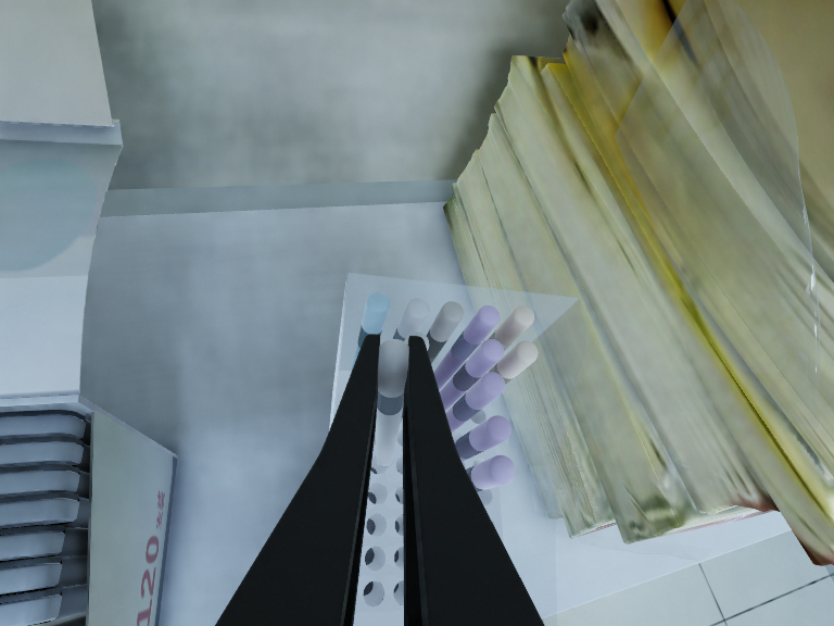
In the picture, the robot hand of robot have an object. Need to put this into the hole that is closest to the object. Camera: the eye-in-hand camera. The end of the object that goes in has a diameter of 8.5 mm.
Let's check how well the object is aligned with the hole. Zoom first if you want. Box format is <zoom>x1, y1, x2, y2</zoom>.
<zoom>330, 400, 440, 510</zoom>
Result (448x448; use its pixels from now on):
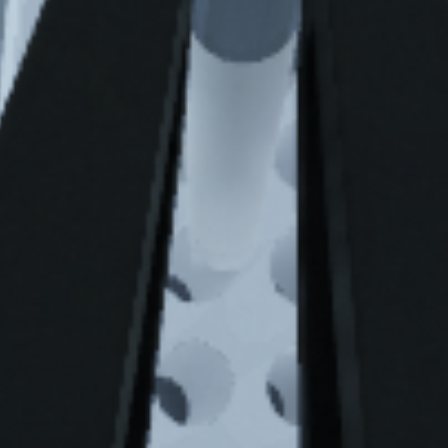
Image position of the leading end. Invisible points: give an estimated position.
(223, 236)
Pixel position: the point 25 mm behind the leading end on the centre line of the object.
(227, 196)
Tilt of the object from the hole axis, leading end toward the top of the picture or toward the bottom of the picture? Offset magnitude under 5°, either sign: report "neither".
neither
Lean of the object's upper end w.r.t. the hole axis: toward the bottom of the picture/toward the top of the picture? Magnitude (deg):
0°
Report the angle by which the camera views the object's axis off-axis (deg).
10
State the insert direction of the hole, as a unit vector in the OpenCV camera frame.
[-0.20, 0.46, 0.87]
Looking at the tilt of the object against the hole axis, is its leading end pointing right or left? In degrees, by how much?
7° right
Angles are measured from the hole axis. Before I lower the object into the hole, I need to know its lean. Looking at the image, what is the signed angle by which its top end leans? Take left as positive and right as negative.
7°
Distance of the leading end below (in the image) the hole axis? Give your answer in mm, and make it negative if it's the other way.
-2.9
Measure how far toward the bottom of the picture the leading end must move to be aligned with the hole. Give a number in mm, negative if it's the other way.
2.9
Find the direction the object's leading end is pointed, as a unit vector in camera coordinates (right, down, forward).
[-0.08, 0.47, 0.88]
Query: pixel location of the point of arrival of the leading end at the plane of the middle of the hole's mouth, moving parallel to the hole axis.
(221, 238)
